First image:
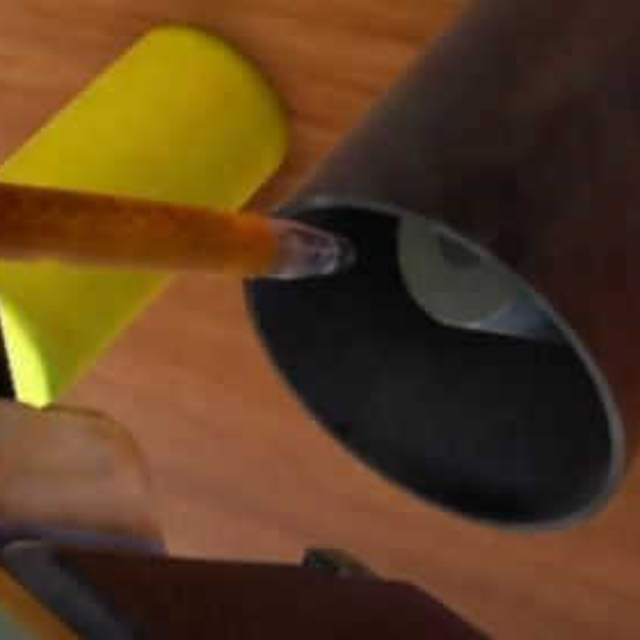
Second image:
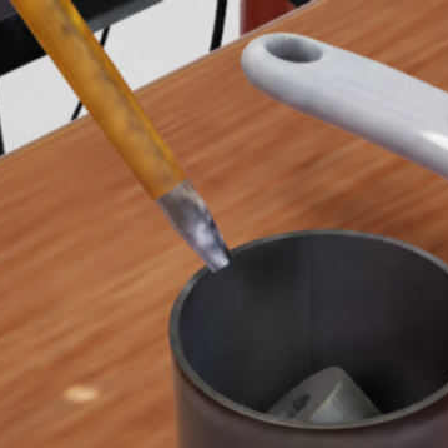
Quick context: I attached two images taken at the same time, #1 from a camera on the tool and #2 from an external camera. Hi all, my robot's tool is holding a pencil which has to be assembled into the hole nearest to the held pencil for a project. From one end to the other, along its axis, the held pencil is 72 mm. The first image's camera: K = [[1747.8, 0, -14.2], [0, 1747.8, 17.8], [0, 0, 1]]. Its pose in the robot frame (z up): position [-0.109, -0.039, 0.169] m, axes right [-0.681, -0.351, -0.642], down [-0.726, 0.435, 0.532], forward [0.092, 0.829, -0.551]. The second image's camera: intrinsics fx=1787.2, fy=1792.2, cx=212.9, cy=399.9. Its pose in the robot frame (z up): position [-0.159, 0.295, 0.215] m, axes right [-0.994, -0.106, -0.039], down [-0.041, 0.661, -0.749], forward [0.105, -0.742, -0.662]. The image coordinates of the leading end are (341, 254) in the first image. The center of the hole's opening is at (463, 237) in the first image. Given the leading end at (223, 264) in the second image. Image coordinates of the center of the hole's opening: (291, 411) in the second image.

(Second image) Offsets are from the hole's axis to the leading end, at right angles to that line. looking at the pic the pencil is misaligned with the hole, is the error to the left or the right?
to the right
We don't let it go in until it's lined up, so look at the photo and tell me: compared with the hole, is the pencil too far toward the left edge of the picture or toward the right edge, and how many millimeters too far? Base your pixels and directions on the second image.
Toward the right edge, 6.4 mm
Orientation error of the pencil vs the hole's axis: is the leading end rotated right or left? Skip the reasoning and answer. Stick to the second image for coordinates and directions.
left
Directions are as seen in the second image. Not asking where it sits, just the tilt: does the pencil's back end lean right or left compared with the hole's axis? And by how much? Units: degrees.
6.5° right
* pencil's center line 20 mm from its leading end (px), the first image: (198, 241)
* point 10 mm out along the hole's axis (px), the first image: (398, 224)
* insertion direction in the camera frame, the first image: [0.82, 0.20, 0.54]
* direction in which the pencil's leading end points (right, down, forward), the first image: [0.77, 0.15, 0.62]
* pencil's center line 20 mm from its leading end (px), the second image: (140, 144)
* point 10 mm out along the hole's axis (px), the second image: (245, 359)
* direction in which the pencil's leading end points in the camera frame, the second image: [0.57, 0.80, 0.21]
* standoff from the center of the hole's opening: 22.2 mm
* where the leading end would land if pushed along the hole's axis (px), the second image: (325, 382)
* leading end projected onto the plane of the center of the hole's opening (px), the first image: (493, 282)
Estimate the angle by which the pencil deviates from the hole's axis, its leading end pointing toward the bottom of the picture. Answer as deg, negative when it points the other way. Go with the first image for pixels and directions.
-3.0
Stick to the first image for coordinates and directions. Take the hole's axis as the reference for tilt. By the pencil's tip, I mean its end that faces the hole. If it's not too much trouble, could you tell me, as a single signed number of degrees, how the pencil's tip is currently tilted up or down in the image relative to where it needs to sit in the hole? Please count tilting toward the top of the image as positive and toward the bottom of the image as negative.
+3.0°
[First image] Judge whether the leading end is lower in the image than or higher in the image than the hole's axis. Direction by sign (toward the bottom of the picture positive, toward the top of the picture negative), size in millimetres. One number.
4.0
